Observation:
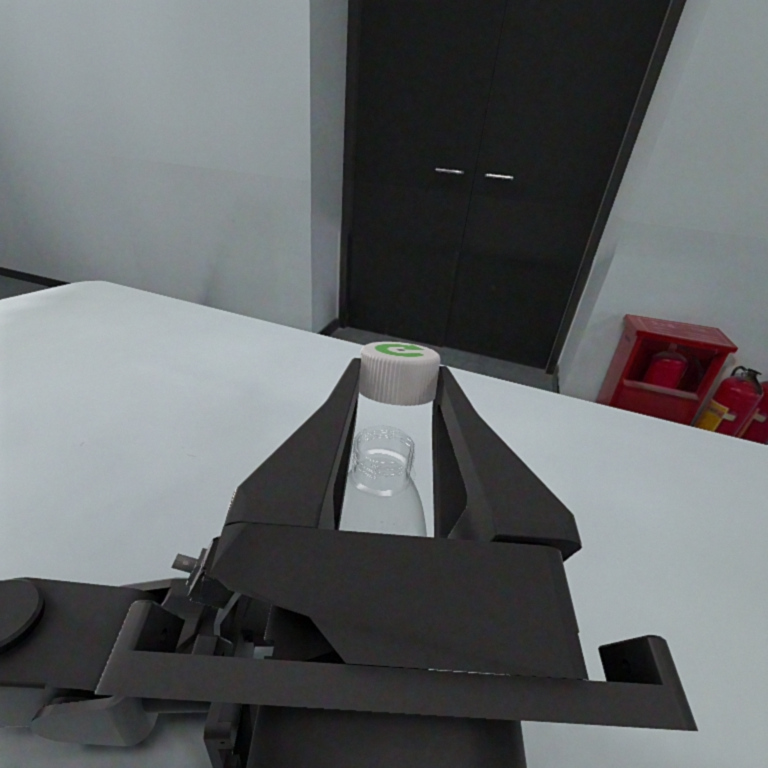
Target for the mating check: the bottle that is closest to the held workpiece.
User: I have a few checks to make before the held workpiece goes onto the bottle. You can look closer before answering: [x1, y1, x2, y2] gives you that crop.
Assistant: [300, 320, 510, 530]
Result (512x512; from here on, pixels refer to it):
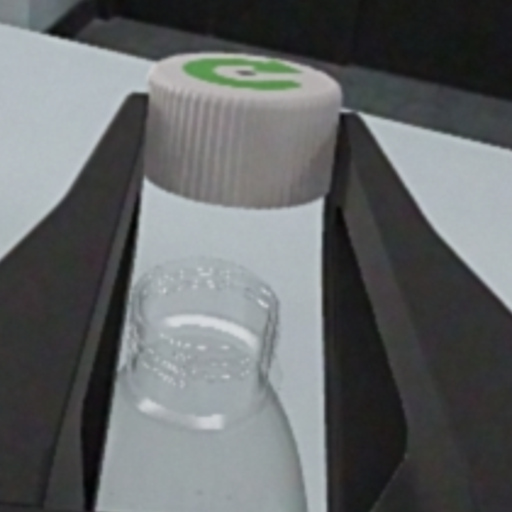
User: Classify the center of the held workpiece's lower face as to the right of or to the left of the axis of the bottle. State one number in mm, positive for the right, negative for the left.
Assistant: 2
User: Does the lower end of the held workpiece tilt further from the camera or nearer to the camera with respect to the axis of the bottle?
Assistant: Nearer
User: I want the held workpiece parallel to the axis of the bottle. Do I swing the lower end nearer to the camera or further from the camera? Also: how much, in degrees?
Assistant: 12° further
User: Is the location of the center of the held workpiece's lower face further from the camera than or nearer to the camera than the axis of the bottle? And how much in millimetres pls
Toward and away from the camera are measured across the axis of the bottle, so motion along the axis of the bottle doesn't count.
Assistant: 4 mm nearer
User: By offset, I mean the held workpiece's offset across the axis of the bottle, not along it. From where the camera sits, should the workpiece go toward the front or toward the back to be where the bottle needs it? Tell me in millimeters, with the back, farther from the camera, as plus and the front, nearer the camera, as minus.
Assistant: +4 mm
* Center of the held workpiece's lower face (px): (235,173)
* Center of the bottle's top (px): (205,300)
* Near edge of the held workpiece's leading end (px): (231,208)
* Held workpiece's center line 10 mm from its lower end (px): (241,115)
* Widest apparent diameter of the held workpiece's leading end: 193 px
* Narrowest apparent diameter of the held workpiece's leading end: 63 px
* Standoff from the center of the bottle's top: 31 mm
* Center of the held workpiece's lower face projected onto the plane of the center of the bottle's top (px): (217,317)
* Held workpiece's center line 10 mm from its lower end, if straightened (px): (241,120)
